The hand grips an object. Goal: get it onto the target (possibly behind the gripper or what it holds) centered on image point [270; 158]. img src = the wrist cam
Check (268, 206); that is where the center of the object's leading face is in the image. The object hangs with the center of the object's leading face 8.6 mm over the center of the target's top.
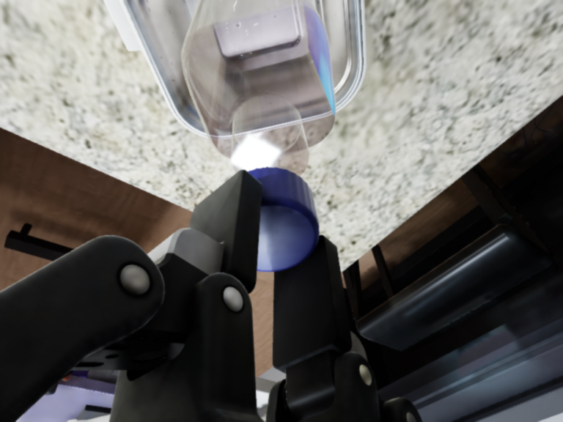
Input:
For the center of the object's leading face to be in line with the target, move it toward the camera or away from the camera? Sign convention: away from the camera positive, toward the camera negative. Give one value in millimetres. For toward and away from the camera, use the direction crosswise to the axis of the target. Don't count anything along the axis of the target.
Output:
-13.3
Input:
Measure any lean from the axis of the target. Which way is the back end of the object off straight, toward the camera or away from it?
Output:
Toward the camera, by 5°.
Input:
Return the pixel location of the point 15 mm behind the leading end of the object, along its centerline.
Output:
(270, 236)
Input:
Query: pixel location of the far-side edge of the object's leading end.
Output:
(271, 240)
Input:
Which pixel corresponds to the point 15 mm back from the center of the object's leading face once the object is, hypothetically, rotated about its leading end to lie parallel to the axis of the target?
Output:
(270, 239)
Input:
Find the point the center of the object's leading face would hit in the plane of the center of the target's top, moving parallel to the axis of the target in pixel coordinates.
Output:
(267, 190)
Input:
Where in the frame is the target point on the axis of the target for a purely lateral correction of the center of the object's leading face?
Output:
(272, 174)
